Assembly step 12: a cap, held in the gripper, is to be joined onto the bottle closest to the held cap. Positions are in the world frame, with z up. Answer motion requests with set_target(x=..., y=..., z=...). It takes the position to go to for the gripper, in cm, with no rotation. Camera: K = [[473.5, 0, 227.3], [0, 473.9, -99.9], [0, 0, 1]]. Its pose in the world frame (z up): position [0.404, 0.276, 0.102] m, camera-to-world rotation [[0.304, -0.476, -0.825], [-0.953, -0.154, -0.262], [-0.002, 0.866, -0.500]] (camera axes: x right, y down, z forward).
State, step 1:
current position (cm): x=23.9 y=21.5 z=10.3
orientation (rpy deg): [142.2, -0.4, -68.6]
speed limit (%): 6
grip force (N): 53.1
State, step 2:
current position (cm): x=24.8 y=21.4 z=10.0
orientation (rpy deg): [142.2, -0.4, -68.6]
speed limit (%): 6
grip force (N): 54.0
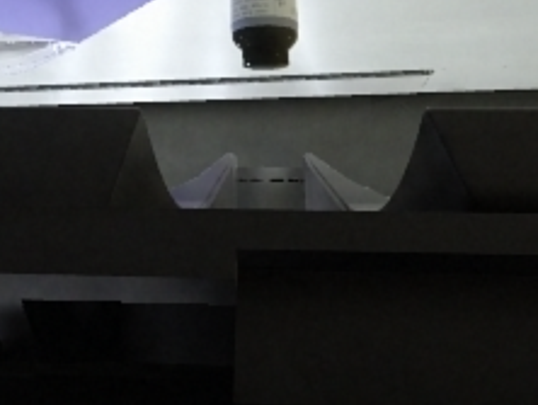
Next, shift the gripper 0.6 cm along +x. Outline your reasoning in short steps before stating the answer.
Now at x=24.8 y=21.4 z=10.0
Move by x=0.6 y=0.0 z=0.0
x: 24.8 + 0.6 = 25.4
y: 21.4 + 0.0 = 21.4
z: 10.0 + 0.0 = 10.0
Final answer: set_target(x=25.4, y=21.4, z=10.0)
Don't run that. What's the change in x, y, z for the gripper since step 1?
x=0.9 y=-0.1 z=-0.3
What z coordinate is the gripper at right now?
10.0 cm
